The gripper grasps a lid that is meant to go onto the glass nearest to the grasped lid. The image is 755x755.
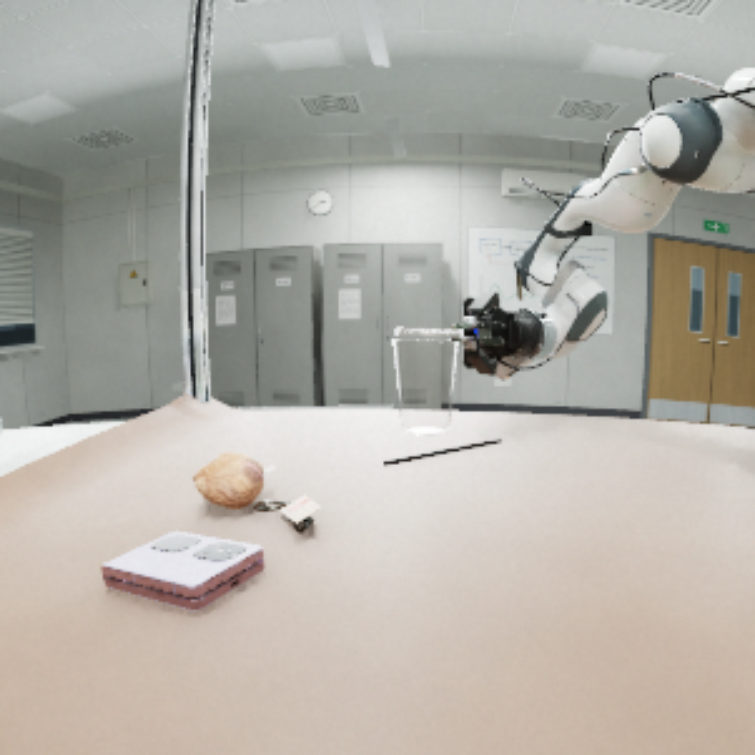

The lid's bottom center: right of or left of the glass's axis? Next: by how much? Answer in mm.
Unclear from this view: somewhere between 8 mm left and 8 mm right. A closer look or another angle would help.

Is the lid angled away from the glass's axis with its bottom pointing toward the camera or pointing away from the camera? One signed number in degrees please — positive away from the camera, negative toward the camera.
1

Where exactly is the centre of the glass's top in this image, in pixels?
[425, 339]

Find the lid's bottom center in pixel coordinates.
[429, 336]

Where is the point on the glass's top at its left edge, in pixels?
[391, 339]

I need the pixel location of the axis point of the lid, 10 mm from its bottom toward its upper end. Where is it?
[429, 329]

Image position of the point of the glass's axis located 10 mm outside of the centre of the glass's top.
[425, 332]

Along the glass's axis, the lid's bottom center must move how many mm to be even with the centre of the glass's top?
Unclear at this size: probably 0 to 49 mm. A closer look would settle it.

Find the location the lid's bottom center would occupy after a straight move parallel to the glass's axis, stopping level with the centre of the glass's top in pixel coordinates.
[429, 339]
